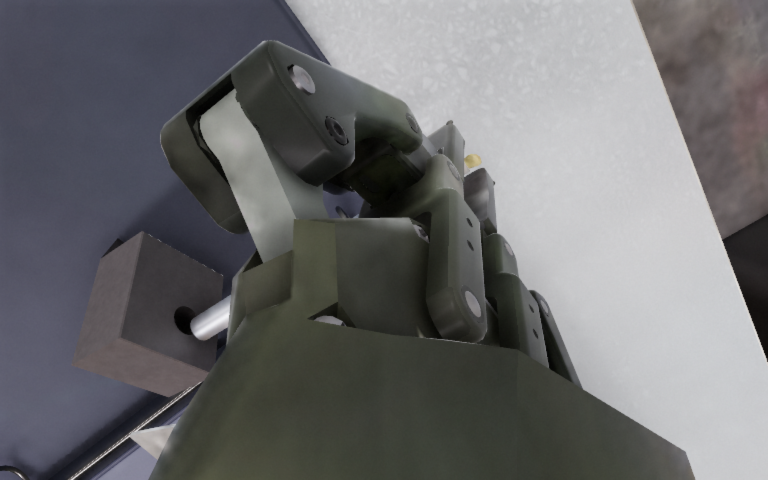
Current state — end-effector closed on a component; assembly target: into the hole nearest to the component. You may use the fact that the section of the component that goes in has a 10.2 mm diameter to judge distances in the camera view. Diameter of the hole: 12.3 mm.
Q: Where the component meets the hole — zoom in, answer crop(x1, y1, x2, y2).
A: crop(140, 280, 240, 380)
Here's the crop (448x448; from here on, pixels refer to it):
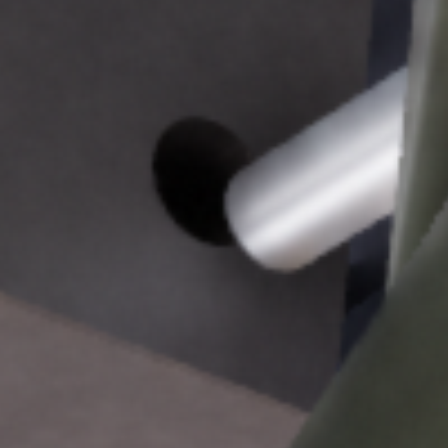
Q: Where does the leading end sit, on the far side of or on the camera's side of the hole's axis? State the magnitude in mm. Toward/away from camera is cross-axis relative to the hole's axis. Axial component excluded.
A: far side, 1.1 mm
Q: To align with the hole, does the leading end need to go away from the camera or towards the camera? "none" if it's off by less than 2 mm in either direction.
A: none
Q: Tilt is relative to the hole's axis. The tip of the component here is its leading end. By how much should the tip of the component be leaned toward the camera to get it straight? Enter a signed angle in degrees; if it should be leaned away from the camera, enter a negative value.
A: -5.8°
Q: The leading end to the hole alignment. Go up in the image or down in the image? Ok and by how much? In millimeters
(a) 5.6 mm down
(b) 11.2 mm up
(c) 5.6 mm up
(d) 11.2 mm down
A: c
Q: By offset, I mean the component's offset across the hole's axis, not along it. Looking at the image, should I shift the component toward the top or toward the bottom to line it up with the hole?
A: Shift it toward the top of the image.
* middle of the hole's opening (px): [210, 181]
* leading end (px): [264, 222]
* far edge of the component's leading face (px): [296, 205]
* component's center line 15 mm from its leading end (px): [386, 146]
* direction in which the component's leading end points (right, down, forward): [-0.82, 0.49, 0.29]
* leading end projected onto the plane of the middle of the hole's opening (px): [247, 231]
